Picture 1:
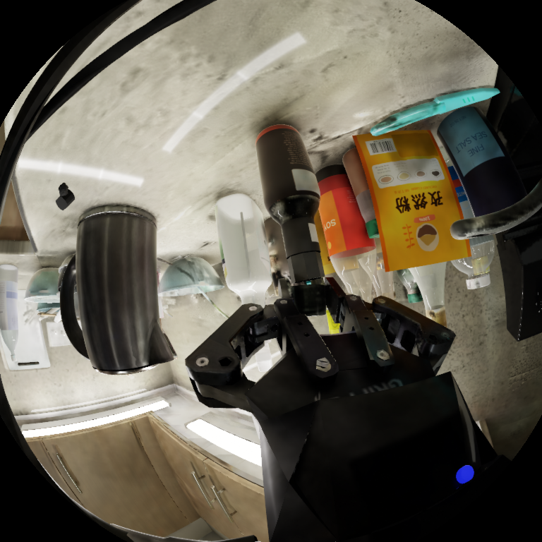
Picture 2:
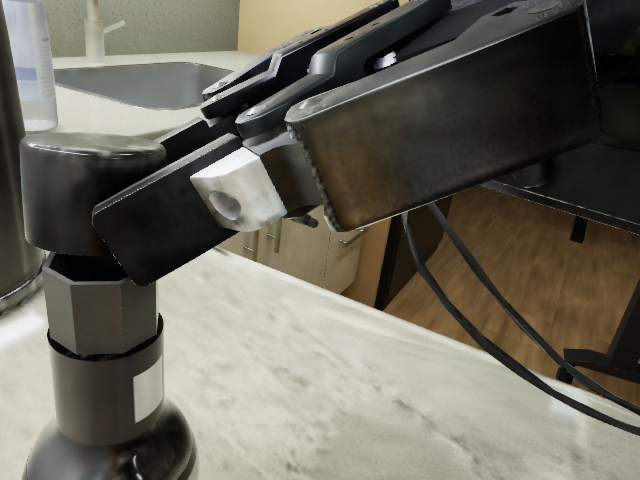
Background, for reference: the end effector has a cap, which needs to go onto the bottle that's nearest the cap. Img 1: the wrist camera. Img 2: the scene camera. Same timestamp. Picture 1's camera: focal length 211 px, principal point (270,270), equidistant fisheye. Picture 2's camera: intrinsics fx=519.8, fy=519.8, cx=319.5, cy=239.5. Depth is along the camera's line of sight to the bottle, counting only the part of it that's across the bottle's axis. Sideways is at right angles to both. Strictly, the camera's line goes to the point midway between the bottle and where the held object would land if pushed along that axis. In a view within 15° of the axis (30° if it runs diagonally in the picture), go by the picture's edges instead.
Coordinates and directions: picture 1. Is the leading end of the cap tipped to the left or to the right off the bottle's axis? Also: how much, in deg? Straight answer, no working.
6.9° right
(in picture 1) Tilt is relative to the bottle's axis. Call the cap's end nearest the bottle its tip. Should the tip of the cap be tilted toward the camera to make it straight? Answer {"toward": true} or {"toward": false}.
{"toward": true}
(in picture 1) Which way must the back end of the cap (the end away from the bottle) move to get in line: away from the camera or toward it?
Away from the camera
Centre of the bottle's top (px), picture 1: (308,280)
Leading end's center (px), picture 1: (305,286)
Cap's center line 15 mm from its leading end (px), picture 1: (306,304)
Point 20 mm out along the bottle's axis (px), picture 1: (312,303)
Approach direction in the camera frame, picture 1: [-0.17, -0.98, 0.14]
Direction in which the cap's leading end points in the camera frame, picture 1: [-0.04, -0.98, 0.18]
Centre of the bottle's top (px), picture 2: (103,258)
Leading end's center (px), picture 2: (99,235)
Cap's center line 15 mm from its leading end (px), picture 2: (98,178)
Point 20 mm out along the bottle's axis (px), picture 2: (98,185)
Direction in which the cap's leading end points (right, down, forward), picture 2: [-0.11, 0.95, 0.30]
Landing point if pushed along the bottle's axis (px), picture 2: (100,251)
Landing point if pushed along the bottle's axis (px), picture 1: (304,280)
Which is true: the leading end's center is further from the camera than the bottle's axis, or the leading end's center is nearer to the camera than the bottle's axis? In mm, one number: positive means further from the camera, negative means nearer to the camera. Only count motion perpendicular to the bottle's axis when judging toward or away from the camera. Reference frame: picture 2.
3.6
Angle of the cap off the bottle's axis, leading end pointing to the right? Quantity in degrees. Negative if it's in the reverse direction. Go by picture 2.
-2.2
